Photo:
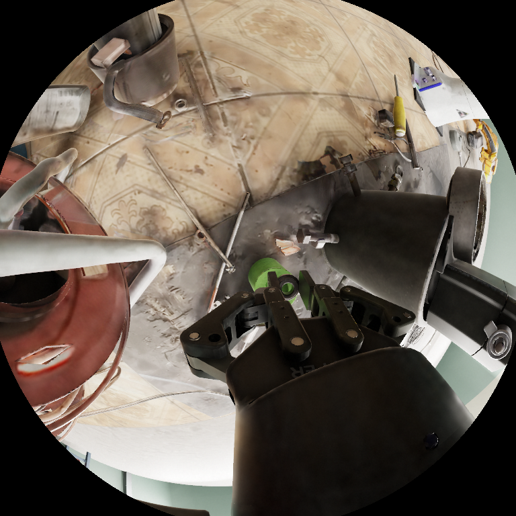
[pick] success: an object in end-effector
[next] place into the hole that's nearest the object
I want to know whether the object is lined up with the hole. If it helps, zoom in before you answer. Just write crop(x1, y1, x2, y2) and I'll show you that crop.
crop(240, 220, 340, 320)
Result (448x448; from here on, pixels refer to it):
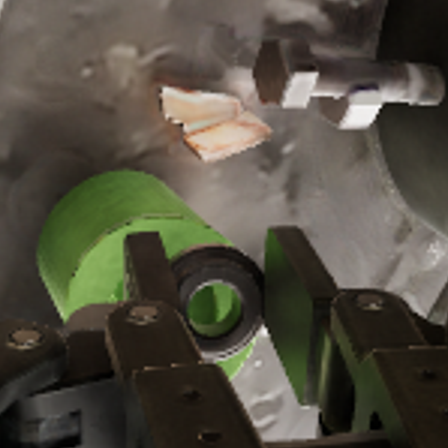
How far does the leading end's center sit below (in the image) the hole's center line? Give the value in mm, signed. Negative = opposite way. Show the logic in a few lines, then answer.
Leading end at (206, 299), hole at (163, 314)
Gap along the axis ≈ 13.4 mm
Pushed straight in, it lands at (199, 289)
Its miss has a component of 24.5 px toward the top of the picture
Scale that way ≈ 4.25 px/mm
Offset = 24.5 / 4.25 = 5.8 mm
Answer: -5.8
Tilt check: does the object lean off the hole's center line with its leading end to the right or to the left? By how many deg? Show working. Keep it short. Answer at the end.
Leading end at (206, 299)
10 mm back along its center line: (215, 310)
If it were straight, that would be at (212, 307)
The difference has a component of 2.2 px to the right
At about 4.85 px/mm, that's 2.2 / 4.85 = 0.5 mm
Its tail end leans asin(0.5 / 10) = 3° that way, so its leading end points to the left
Answer: 3 deg left
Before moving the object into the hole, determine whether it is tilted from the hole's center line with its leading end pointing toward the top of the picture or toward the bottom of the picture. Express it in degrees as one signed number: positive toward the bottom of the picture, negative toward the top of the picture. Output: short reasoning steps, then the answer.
Leading end at (206, 299)
10 mm back along its center line: (215, 310)
If it were straight, that would be at (212, 307)
The difference has a component of 3.2 px toward the bottom of the picture
At about 4.82 px/mm, that's 3.2 / 4.82 = 0.7 mm
Its tail end leans asin(0.7 / 10) = 4° that way, so its leading end points toward the top of the picture
Answer: -4
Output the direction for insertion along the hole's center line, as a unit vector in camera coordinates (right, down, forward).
[0.02, -0.01, 1.00]
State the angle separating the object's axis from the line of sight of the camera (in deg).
16
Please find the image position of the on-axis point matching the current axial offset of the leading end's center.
(167, 325)
